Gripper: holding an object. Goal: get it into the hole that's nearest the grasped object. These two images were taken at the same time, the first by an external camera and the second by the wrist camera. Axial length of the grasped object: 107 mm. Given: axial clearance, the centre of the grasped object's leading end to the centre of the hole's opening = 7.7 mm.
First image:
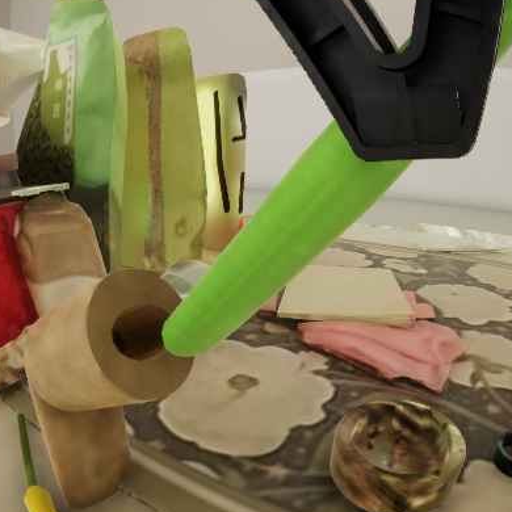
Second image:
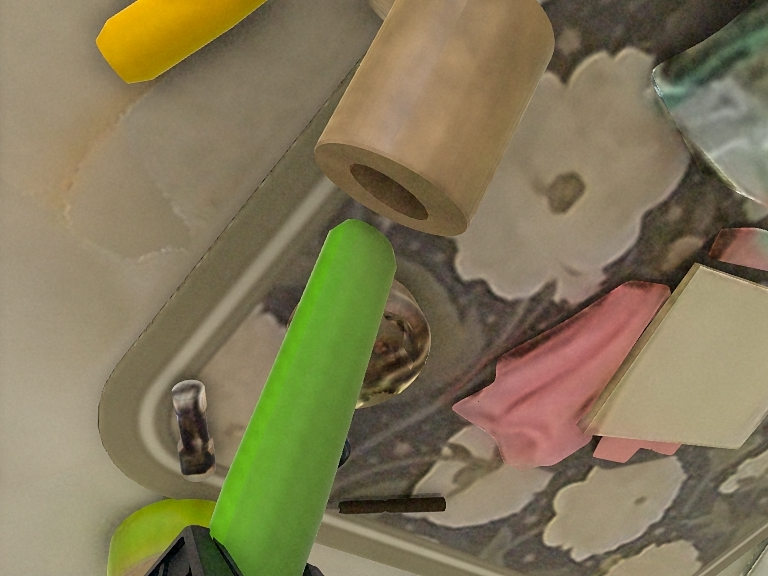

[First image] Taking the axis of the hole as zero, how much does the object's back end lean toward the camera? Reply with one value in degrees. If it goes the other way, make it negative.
5
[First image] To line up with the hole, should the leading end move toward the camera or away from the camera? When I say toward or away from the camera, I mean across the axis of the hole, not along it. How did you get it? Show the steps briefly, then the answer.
The first image: leading end at x=186, y=339, hole at x=145, y=331
The second image: leading end at x=368, y=238, hole at x=389, y=193
Let g be the gap along the axis, d the offset away from the first image's camera, and s the offset downward in the first image
s ≈ 4.4 mm
In the first image it looks 7.5 mm out along the axis: 0.63 g + 0.78 d - 0.03 s = 7.5
In the second image it looks 9.1 mm out along the axis: 0.95 g + 0.18 d + 0.25 s = 9.1
Solving: g = 7.8 mm, d = 3.5 mm
=> toward
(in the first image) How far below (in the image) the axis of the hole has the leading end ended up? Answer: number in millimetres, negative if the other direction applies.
4.4
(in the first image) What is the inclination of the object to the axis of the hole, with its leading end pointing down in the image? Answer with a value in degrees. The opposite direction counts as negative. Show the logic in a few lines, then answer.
Leading end at x=186, y=339
30 mm back along its center line: x=270, y=252
If it were straight, that would be at x=303, y=299
The difference has a component of 55.2 px up in the image
At about 5.95 px/mm, that's 55.2 / 5.95 = 9.3 mm
Its back end leans asin(9.3 / 30) = 18° that way, so its leading end points down in the image
=> 18
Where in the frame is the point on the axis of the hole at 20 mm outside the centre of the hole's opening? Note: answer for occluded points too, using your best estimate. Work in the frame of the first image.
x=208, y=307
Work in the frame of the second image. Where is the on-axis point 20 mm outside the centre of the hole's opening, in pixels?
x=338, y=292
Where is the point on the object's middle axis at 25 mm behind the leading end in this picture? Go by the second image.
x=324, y=361
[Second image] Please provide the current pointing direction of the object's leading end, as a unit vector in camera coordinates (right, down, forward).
[0.28, -0.85, 0.45]
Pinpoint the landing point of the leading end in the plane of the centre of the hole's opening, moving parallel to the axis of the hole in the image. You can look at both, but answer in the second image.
x=386, y=202
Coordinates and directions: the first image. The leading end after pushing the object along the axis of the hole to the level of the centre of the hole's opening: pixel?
x=163, y=346
